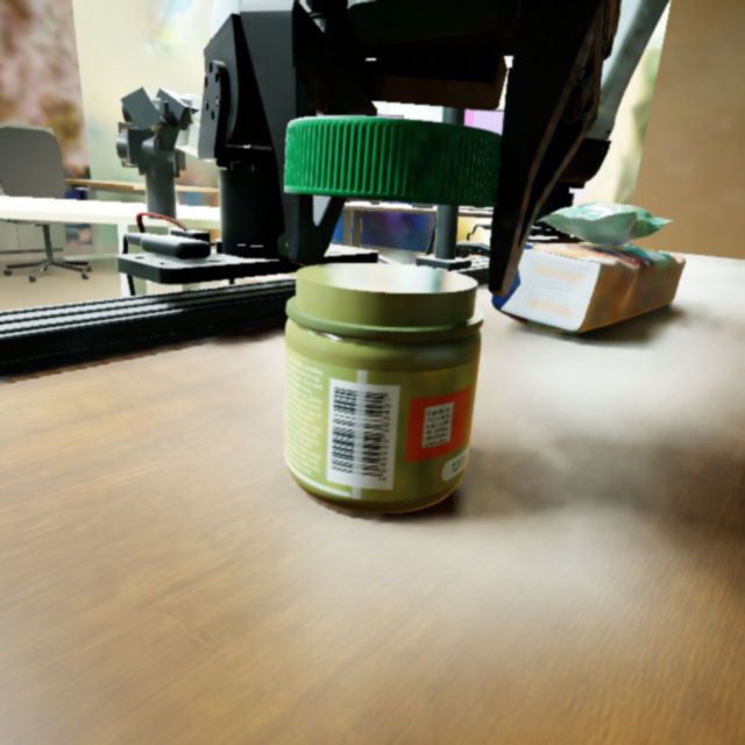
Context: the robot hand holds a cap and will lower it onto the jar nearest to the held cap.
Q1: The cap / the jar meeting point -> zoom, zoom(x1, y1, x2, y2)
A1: zoom(240, 80, 560, 400)
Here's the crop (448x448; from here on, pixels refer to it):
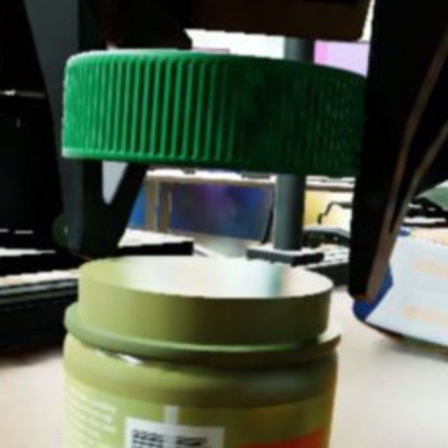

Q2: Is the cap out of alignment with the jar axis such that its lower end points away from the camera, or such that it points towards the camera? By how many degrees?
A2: 1° towards

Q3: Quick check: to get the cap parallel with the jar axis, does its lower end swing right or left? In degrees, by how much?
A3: 1° right

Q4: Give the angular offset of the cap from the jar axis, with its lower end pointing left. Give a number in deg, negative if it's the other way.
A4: 1

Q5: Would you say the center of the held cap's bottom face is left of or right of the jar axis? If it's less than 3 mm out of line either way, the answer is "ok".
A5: ok

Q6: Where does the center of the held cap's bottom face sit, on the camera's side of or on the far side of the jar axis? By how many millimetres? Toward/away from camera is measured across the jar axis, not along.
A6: Hard to tell from this view: probably between 3.0 mm to the camera's side and 8.0 mm to the far side. I'd look again from closer, or from another side.

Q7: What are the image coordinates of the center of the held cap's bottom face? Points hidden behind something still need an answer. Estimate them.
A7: (212, 167)

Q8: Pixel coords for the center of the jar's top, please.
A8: (205, 273)

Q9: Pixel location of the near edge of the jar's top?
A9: (204, 297)

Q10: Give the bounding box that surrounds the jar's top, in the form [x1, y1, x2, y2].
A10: [79, 255, 333, 298]

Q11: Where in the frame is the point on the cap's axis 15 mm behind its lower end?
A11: (217, 96)

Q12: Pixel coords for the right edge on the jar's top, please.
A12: (333, 281)

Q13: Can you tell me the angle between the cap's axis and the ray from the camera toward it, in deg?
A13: 89

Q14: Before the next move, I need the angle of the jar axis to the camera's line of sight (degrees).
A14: 81

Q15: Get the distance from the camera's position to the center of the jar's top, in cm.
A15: 18.5 cm

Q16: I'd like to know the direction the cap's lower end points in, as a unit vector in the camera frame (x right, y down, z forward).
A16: [-0.07, 0.95, 0.31]

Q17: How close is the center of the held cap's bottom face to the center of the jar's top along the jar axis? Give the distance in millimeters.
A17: 24.0 mm

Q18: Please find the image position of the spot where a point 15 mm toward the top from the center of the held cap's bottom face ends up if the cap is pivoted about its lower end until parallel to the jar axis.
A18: (216, 95)

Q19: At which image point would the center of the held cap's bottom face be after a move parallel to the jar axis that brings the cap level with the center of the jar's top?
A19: (205, 274)
